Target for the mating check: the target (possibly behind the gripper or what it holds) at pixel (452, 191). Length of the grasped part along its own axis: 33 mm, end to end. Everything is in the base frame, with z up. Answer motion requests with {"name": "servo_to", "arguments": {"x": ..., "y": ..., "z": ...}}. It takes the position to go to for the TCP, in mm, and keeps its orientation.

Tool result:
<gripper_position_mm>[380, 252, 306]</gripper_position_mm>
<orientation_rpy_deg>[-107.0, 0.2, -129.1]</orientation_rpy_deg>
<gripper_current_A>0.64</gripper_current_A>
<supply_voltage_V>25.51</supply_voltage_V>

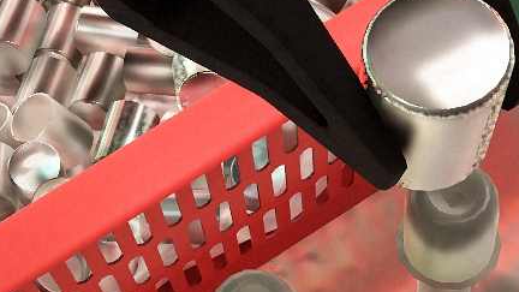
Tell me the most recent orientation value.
[-107.0, 0.2, -129.1]
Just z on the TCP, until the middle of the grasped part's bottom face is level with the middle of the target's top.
{"name": "servo_to", "arguments": {"x": 380, "y": 252, "z": 271}}
